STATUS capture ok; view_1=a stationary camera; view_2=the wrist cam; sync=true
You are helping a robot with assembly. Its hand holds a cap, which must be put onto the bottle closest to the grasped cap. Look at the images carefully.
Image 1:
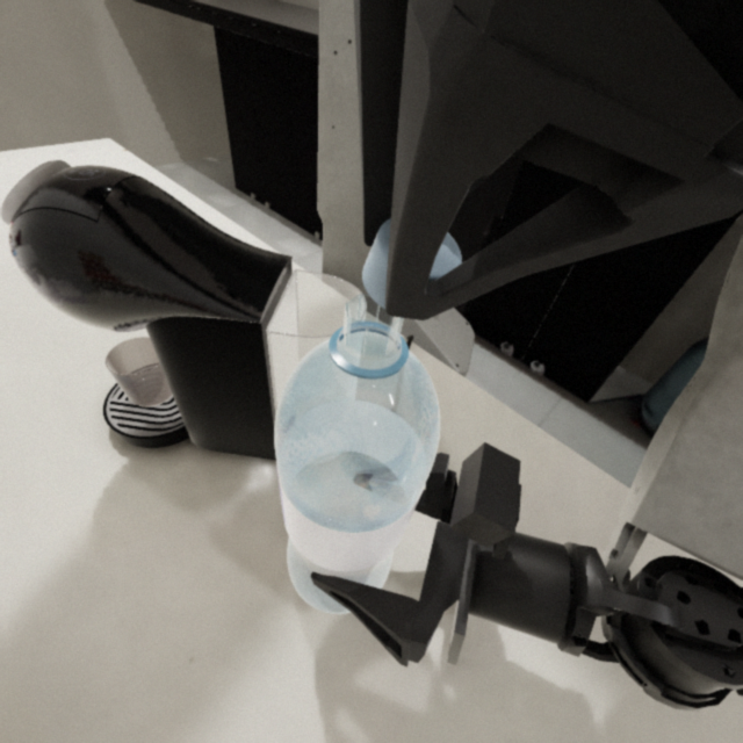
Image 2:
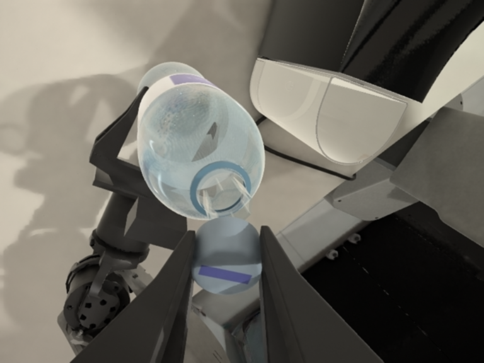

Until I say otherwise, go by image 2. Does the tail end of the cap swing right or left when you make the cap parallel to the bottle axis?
Right
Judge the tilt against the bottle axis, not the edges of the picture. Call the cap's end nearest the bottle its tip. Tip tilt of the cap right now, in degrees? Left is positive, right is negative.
-17°
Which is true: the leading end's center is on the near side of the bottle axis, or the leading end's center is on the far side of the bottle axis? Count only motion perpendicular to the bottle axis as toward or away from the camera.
Far side
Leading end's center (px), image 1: (402,283)
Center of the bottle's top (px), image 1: (374,310)
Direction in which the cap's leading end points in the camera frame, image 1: [-0.27, 0.48, 0.83]
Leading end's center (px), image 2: (227,242)
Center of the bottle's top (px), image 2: (230,208)
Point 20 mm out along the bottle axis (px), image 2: (242,233)
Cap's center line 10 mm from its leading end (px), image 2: (227,259)
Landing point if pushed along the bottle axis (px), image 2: (219,222)
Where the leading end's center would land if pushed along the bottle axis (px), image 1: (395,319)
